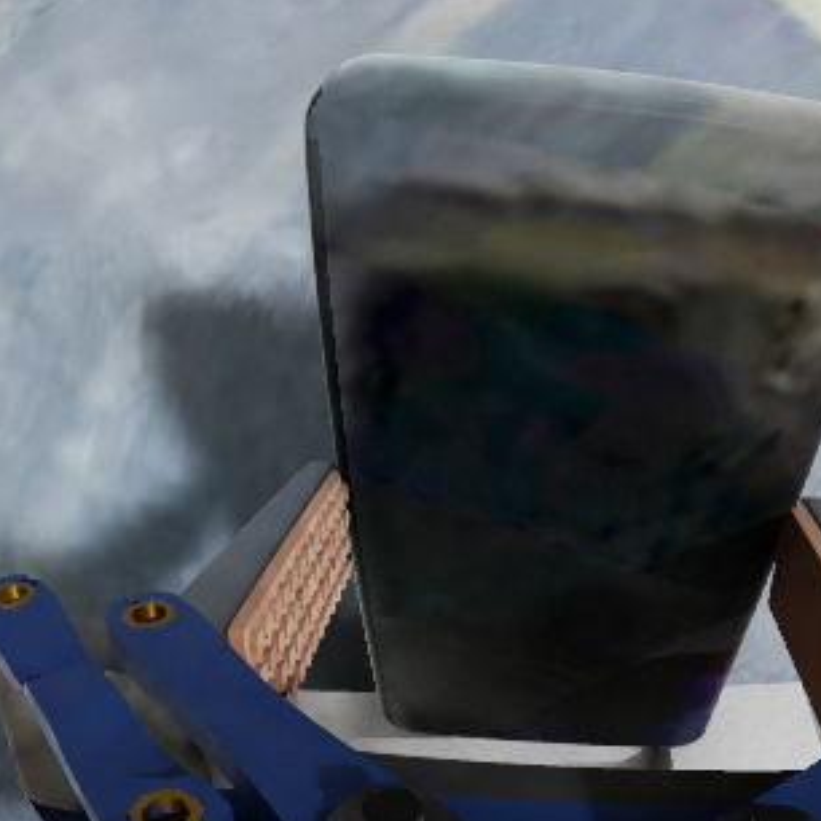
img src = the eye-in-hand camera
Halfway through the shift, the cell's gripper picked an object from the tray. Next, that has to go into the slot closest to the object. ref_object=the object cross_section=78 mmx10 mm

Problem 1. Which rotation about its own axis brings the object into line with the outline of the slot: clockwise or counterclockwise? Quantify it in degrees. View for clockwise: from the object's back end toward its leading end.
Counterclockwise, 6 degrees

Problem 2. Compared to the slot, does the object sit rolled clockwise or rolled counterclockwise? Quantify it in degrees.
Clockwise, 6 degrees

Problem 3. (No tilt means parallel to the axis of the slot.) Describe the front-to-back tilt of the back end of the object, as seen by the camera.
Leaning toward the camera

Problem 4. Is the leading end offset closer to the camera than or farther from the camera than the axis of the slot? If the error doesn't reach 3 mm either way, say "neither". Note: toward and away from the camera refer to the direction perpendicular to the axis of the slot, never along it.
Farther

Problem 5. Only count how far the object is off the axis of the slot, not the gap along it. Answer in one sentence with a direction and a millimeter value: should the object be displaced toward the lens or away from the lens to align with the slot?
It should be displaced 6.5 mm toward the lens.

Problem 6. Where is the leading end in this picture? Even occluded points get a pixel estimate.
[543, 729]

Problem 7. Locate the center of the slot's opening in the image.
[509, 761]

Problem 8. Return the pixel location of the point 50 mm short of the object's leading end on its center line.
[554, 613]

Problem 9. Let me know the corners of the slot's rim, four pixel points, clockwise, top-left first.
[346, 737], [667, 733], [675, 777], [343, 784]

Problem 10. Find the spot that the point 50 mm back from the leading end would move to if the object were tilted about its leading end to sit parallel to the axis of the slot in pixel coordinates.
[557, 597]

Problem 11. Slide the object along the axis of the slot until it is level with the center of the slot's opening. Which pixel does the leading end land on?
[541, 741]

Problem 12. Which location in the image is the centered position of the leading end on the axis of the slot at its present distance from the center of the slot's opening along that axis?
[509, 749]
